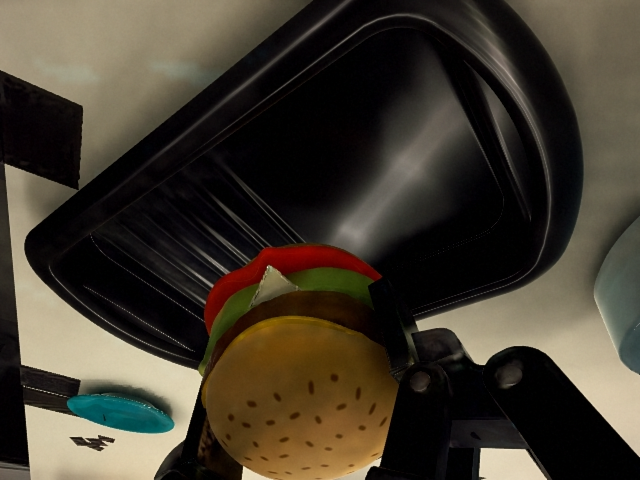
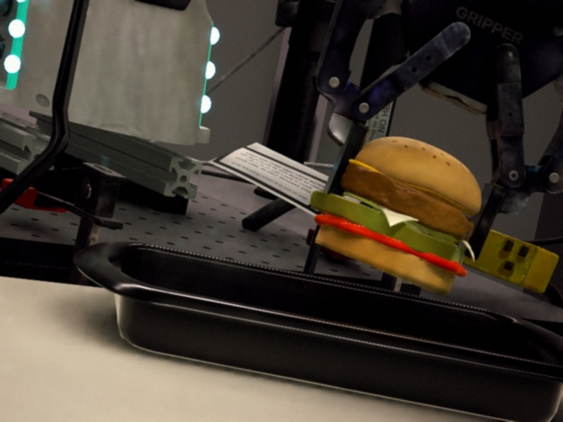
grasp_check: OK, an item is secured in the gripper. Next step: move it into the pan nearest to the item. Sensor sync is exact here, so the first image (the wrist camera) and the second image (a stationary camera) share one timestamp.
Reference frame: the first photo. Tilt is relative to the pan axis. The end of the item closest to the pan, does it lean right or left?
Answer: It leans left.
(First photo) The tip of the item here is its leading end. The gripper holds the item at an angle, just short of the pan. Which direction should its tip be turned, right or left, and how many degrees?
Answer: Right, 5 degrees
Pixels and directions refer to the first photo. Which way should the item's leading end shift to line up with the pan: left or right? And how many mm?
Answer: 17.4 mm left
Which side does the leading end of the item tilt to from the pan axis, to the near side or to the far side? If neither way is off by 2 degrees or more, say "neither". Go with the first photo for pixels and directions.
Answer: far side
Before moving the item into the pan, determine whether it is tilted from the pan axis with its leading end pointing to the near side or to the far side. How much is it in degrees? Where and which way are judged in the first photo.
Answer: 11 degrees to the far side
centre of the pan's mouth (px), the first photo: [274, 269]
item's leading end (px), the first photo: [307, 307]
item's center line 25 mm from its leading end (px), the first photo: [309, 354]
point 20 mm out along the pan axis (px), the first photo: [267, 303]
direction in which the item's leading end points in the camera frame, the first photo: [-0.05, -0.54, 0.84]
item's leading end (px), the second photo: [379, 270]
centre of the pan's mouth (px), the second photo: [339, 302]
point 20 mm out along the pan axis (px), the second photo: [348, 262]
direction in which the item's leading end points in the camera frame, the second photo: [-0.39, 0.92, -0.01]
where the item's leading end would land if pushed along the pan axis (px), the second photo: [370, 311]
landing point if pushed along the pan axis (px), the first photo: [311, 272]
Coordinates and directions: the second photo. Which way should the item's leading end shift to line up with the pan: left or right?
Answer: left
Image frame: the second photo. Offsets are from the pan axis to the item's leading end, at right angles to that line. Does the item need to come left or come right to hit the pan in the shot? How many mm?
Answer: Left, 15.4 mm
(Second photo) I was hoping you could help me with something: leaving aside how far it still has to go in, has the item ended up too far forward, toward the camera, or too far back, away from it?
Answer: forward
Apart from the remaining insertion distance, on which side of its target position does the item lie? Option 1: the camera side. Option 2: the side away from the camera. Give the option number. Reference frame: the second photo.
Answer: 1
